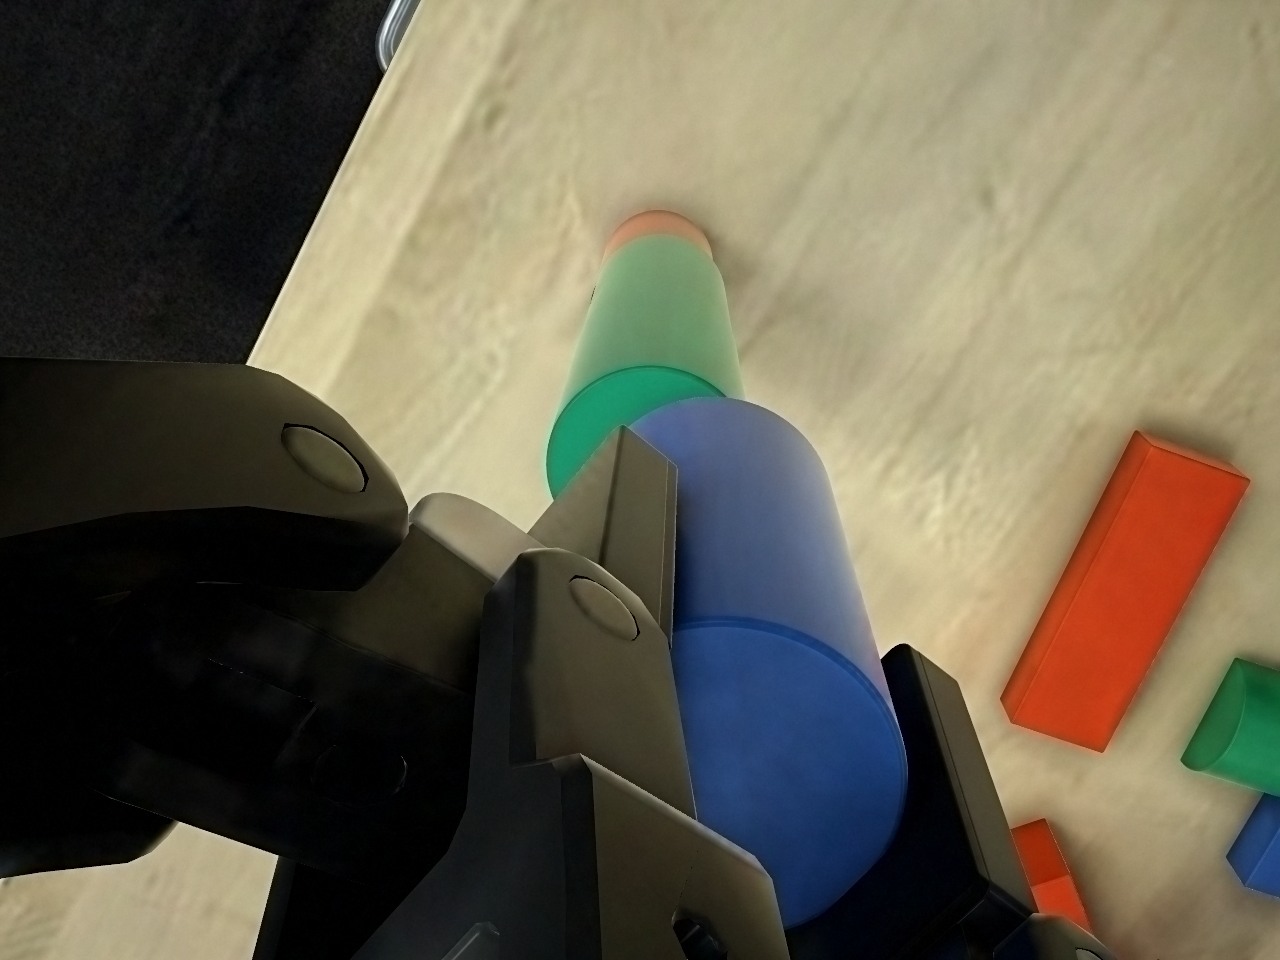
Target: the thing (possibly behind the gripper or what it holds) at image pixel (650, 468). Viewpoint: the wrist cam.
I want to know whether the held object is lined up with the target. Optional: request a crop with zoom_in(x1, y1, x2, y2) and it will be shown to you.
zoom_in(320, 240, 990, 910)
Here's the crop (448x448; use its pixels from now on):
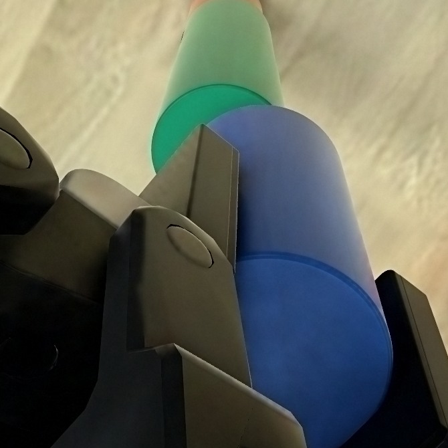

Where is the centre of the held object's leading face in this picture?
(261, 182)

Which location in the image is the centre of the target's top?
(221, 153)

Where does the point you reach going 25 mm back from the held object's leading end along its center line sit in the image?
(263, 241)

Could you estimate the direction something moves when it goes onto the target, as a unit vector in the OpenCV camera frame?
[0.03, -0.34, 0.94]

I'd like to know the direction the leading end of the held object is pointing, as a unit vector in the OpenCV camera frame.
[0.04, -0.34, 0.94]

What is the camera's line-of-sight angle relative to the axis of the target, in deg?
19

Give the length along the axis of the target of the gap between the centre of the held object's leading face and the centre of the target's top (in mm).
26

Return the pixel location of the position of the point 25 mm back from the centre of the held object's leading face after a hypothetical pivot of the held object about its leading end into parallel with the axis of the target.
(264, 241)

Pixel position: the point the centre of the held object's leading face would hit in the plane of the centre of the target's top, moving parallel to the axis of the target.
(258, 137)

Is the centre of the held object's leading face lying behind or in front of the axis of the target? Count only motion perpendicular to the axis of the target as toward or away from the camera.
in front

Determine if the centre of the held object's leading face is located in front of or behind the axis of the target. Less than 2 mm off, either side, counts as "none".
in front

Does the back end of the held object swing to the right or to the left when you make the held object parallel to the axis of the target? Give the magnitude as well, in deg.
1° right

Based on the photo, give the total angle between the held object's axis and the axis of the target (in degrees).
1
